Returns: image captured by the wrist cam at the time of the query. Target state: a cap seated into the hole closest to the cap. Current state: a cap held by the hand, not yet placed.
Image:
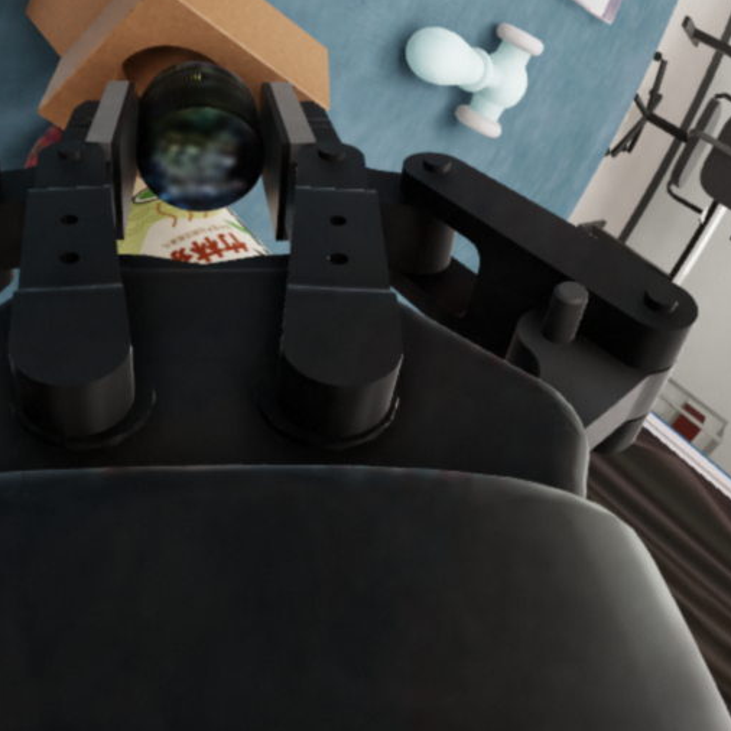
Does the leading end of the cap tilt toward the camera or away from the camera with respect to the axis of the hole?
Away
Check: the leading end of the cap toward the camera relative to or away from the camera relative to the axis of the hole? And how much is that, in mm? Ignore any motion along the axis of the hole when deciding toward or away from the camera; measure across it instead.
Toward, 3 mm
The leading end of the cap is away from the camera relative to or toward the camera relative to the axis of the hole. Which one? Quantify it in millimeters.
Toward, 3 mm
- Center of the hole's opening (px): (175, 98)
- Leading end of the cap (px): (197, 113)
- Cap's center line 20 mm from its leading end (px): (200, 162)
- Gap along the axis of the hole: 7 mm
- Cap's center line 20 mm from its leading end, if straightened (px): (186, 173)
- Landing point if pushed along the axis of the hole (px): (201, 95)
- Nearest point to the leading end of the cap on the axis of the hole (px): (170, 117)
